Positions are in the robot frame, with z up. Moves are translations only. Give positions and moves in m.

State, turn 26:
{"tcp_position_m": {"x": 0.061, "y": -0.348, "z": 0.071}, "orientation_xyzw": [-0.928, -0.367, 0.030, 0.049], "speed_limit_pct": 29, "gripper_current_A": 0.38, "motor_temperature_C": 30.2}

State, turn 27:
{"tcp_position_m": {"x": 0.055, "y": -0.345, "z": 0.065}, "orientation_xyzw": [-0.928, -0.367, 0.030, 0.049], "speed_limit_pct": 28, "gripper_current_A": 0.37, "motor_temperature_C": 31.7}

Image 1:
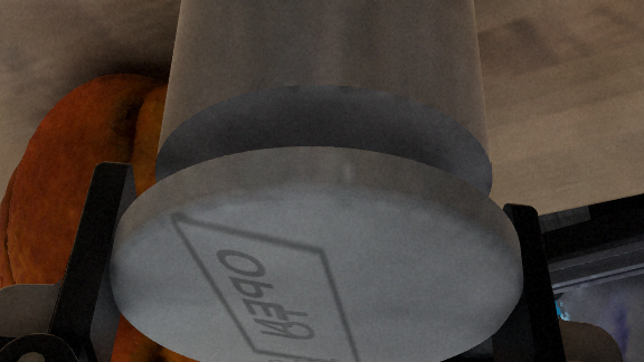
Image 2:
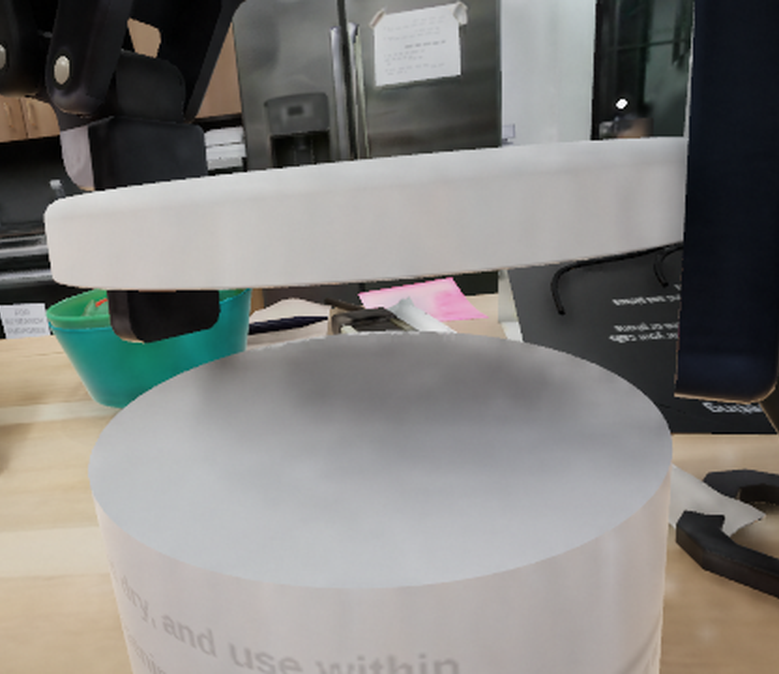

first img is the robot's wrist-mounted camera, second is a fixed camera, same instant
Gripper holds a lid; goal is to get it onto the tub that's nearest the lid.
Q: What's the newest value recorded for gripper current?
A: 0.37 A

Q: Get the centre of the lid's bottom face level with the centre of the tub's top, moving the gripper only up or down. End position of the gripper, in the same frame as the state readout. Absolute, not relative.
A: {"x": 0.055, "y": -0.345, "z": 0.043}

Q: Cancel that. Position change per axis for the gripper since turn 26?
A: {"x": -0.006, "y": 0.003, "z": -0.006}

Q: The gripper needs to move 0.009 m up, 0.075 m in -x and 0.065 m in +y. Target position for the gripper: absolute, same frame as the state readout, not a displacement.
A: {"x": -0.020, "y": -0.280, "z": 0.074}
